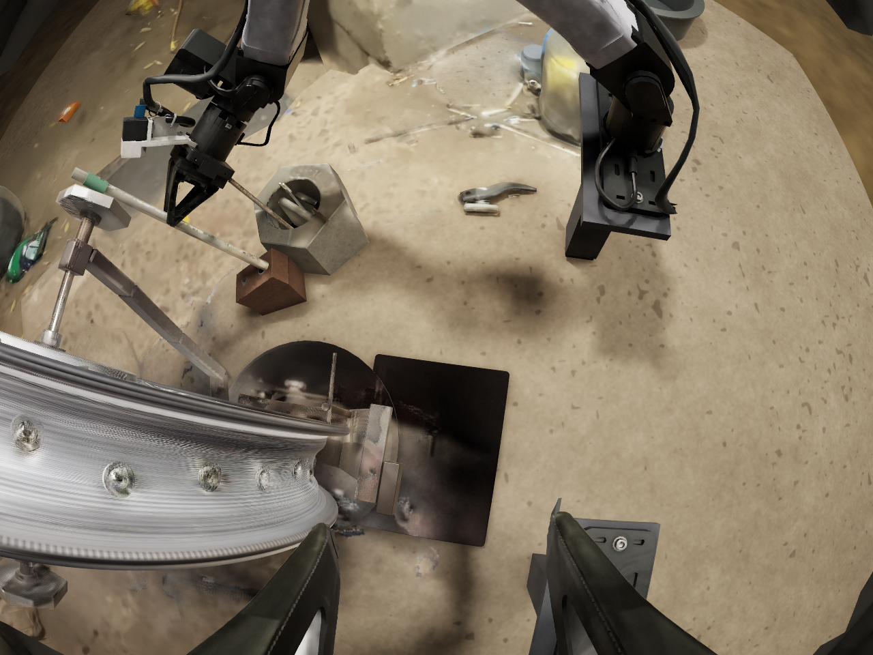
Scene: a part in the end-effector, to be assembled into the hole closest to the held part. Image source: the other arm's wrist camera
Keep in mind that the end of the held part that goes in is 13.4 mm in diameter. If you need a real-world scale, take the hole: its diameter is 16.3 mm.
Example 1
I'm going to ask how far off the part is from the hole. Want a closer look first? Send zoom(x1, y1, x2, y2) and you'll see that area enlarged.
zoom(200, 220, 300, 320)
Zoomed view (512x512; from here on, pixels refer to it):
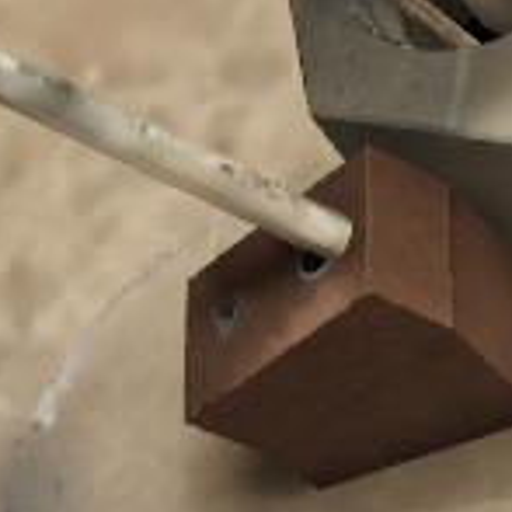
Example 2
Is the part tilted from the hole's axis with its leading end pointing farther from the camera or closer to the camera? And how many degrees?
0 degrees
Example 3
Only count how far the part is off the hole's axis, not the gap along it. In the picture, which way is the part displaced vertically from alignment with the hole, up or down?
Up
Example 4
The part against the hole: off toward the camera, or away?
toward the camera
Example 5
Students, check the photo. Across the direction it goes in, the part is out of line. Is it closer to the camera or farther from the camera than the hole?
Closer
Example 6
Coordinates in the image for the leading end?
(337, 238)
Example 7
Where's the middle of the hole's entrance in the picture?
(317, 247)
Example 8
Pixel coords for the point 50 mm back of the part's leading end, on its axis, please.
(202, 173)
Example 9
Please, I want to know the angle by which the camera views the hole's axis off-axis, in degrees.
59 degrees
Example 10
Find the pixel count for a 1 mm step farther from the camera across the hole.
1.7
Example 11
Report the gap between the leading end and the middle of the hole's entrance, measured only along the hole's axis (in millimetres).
1.0 mm
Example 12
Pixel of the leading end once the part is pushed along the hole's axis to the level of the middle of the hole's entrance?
(339, 239)
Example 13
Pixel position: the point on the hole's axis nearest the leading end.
(315, 246)
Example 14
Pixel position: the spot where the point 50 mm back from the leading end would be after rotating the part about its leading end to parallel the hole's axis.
(201, 175)
